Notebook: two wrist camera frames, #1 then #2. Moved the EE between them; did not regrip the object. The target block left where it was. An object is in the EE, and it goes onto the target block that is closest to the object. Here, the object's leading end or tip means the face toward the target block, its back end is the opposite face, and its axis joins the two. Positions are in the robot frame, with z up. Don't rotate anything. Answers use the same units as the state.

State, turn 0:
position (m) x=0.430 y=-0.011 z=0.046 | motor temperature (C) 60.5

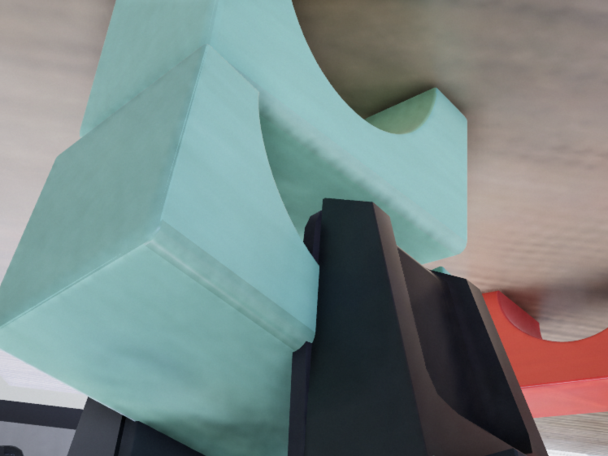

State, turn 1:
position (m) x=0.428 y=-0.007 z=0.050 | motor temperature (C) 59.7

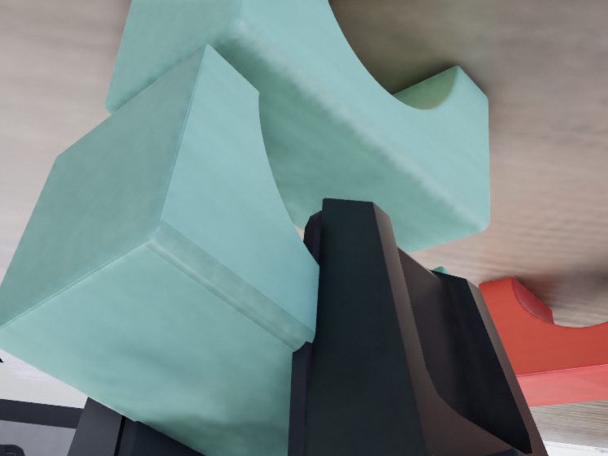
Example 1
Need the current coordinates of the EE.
x=0.428 y=-0.007 z=0.050

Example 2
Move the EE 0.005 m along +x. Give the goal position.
x=0.433 y=-0.007 z=0.050
